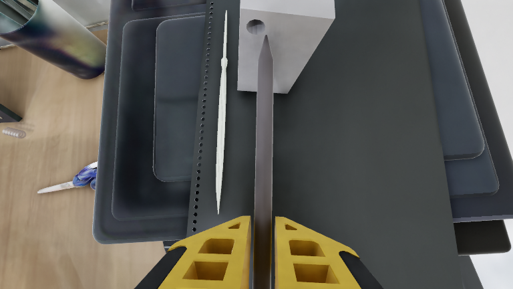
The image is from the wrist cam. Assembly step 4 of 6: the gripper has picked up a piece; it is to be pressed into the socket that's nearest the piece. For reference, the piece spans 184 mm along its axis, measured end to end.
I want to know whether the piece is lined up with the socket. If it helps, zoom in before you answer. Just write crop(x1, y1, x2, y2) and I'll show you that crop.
crop(220, 0, 320, 100)
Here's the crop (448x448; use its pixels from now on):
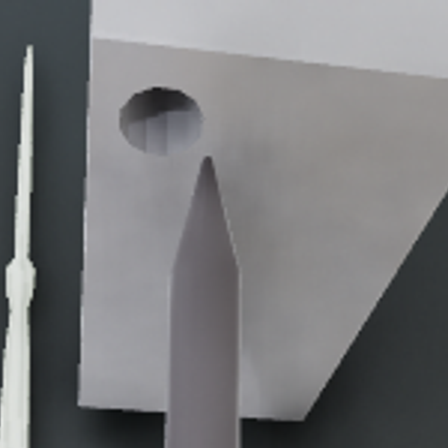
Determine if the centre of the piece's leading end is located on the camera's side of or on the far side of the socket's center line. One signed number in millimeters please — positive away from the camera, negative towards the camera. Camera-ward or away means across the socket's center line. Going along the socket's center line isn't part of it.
2.6
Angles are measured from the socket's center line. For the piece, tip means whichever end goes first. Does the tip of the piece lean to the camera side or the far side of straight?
It leans to the camera side, by 4°.
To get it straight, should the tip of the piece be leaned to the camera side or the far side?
Lean it 4° to the far side.
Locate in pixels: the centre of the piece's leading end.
[207, 156]
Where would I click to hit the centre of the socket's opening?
[161, 123]
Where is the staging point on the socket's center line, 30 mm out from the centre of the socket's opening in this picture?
[157, 366]
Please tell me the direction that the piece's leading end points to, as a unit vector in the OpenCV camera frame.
[0.02, -0.99, 0.10]
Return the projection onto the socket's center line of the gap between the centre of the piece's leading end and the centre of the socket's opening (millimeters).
2.1
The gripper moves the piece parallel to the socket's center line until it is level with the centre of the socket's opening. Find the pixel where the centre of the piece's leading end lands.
[207, 140]
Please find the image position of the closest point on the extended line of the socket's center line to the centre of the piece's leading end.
[161, 139]
